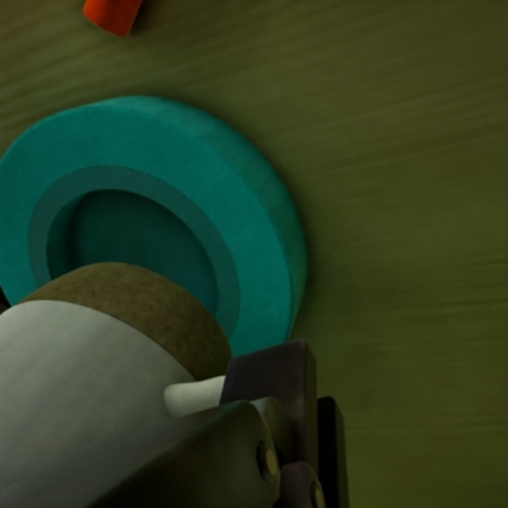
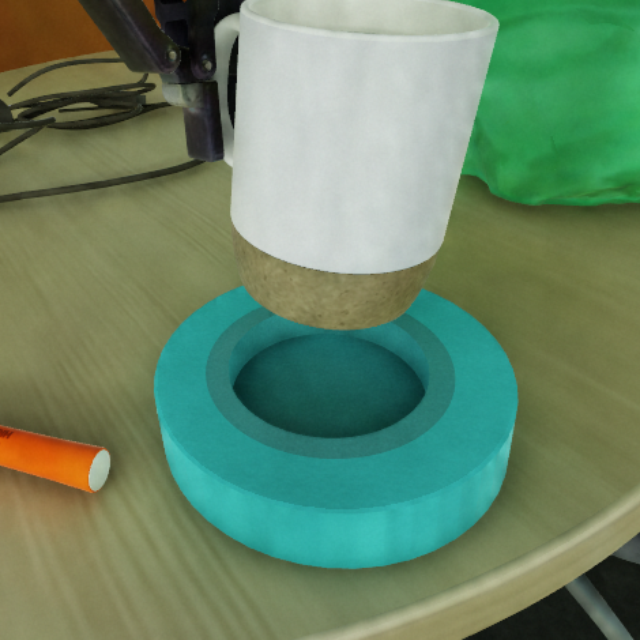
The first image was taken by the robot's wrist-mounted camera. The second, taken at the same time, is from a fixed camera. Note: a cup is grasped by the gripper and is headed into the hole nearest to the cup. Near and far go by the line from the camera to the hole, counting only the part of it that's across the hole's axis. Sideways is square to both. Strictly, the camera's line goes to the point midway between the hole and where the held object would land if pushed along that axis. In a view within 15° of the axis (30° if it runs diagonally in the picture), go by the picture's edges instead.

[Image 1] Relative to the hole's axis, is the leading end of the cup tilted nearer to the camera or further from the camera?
Nearer
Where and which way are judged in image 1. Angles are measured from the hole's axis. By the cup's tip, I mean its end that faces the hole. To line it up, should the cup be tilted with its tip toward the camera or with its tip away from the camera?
Tilt it 7.1° with its tip away from the camera.
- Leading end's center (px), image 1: (144, 339)
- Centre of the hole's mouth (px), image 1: (128, 280)
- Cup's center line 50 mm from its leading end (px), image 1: (66, 449)
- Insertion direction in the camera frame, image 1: [0.28, -0.42, 0.87]
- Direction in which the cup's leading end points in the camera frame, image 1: [0.30, -0.53, 0.79]
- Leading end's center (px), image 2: (325, 280)
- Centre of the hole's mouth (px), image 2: (325, 363)
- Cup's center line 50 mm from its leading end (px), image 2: (340, 175)
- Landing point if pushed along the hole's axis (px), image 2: (326, 330)
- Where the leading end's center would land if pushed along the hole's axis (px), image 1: (174, 303)
